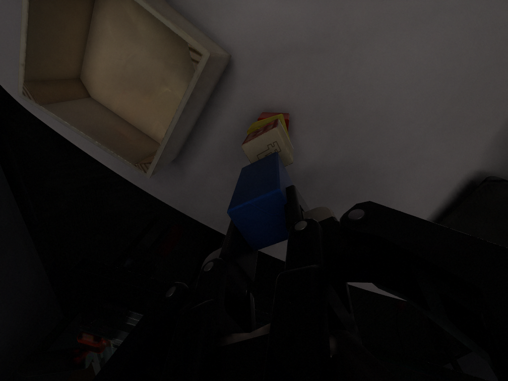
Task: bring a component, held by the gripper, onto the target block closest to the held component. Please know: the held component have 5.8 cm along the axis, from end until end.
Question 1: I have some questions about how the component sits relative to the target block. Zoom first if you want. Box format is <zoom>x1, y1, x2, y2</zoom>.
<zoom>160, 50, 360, 250</zoom>
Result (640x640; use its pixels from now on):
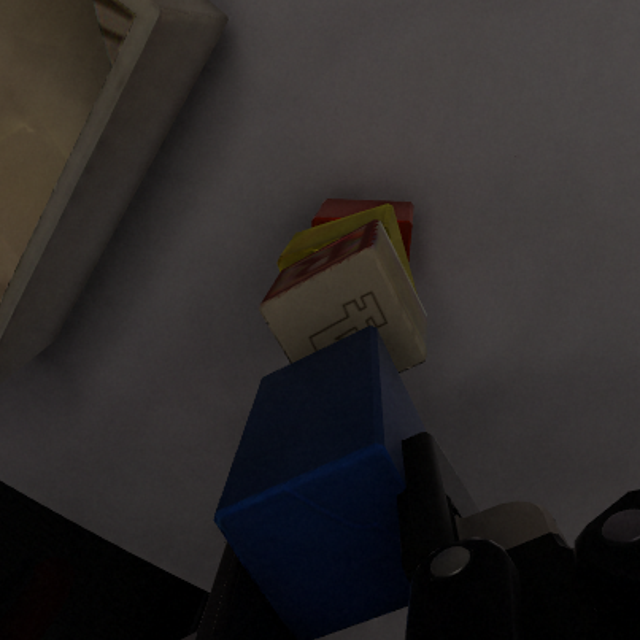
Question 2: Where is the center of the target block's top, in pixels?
(342,334)
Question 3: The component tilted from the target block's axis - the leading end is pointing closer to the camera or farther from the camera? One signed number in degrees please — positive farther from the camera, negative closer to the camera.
4
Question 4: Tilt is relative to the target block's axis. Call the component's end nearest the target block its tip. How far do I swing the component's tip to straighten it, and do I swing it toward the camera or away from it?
4°, toward the camera
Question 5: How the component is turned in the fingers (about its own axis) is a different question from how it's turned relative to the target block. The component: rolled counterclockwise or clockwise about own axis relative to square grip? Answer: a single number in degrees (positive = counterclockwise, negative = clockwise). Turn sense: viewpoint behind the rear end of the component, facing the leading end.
-3
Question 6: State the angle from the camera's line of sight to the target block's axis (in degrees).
22°
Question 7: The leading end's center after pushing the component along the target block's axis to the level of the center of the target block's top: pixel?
(346,391)
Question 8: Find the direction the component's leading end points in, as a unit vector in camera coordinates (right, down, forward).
[0.08, -0.46, 0.89]
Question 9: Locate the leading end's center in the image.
(343,405)
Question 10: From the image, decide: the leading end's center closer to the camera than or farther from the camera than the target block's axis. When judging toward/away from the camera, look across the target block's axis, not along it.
Farther
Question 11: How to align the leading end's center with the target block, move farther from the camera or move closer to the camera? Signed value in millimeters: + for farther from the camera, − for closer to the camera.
-13.9
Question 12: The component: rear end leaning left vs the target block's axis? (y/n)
No
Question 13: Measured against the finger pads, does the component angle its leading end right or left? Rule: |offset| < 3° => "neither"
neither
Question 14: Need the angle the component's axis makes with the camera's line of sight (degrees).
24°
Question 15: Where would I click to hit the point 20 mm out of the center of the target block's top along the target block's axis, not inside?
(332,370)
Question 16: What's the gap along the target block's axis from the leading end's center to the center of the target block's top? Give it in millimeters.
7.1 mm
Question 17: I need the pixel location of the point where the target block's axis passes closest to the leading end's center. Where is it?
(339,346)
